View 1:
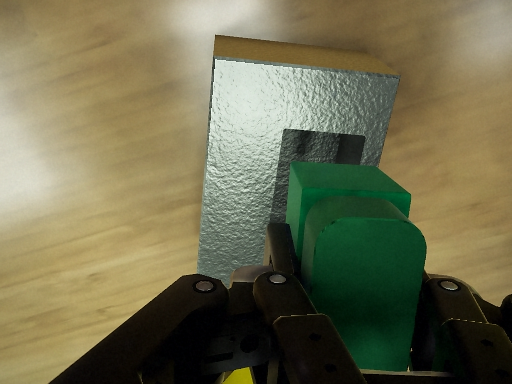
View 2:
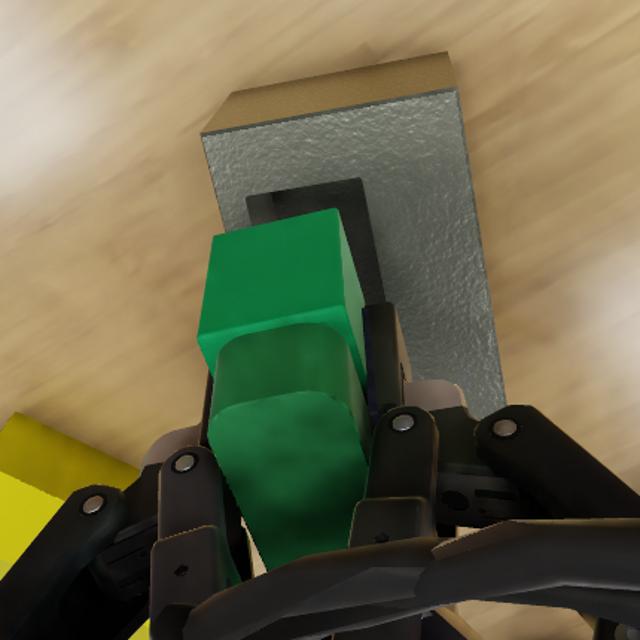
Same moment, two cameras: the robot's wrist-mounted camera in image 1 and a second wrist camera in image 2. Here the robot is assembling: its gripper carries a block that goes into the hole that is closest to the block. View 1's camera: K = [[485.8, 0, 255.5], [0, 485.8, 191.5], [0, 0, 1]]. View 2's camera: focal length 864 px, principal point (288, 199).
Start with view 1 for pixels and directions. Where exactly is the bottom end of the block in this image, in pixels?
(325, 246)
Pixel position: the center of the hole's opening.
(311, 205)
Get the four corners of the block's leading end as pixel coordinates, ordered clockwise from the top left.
(290, 160), (377, 166), (357, 324), (277, 320)
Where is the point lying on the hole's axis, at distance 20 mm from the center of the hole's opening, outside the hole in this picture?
(319, 230)
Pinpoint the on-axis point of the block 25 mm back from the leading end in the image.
(337, 274)
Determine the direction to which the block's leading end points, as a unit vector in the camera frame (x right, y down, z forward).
[-0.02, -0.26, 0.97]
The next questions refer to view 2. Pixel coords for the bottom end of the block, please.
(307, 322)
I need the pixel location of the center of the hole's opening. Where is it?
(325, 292)
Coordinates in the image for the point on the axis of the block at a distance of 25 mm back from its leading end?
(308, 390)
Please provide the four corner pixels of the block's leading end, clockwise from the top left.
(211, 235), (337, 206), (393, 398), (282, 420)
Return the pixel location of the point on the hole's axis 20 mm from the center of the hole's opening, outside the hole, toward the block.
(319, 326)
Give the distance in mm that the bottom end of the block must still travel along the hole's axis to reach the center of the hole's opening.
24.4 mm
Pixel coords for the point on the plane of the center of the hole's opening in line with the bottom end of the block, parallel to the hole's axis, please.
(315, 280)
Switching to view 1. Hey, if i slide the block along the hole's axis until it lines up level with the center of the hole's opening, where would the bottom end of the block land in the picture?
(314, 214)
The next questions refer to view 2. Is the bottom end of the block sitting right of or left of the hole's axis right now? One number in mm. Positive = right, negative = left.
-3.3
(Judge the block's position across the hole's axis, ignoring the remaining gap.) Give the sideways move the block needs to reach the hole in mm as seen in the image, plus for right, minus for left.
+3.3 mm
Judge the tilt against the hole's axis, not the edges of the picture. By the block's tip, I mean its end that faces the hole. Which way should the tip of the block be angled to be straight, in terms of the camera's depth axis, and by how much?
Away from the camera, 9.2°
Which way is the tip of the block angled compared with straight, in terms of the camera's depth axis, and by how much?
Toward the camera, 9.2°
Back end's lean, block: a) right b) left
a
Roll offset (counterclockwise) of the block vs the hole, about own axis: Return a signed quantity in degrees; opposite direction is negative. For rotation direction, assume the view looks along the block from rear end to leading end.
2.6
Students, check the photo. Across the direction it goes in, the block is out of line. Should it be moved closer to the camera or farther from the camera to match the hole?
Farther
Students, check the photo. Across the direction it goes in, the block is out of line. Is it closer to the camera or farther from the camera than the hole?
Closer
